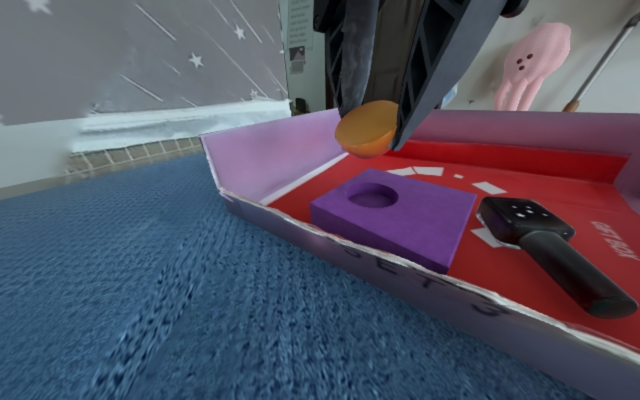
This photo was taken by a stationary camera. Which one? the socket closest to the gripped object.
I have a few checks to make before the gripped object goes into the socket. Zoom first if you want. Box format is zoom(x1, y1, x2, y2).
zoom(270, 80, 420, 230)
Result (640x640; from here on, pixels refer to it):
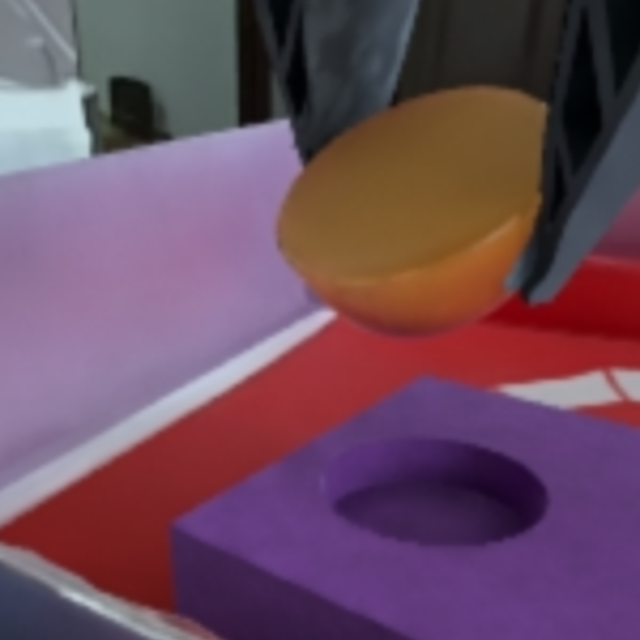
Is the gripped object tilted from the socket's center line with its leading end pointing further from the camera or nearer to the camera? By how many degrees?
27 degrees further
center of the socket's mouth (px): (431, 485)
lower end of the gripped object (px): (434, 268)
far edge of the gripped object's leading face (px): (428, 207)
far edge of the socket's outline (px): (435, 438)
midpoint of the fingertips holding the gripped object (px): (390, 281)
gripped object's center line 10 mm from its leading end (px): (419, 216)
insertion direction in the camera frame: [0.04, 0.86, 0.51]
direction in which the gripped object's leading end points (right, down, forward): [0.43, 0.54, 0.73]
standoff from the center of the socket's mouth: 37.4 mm
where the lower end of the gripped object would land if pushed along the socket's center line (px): (412, 481)
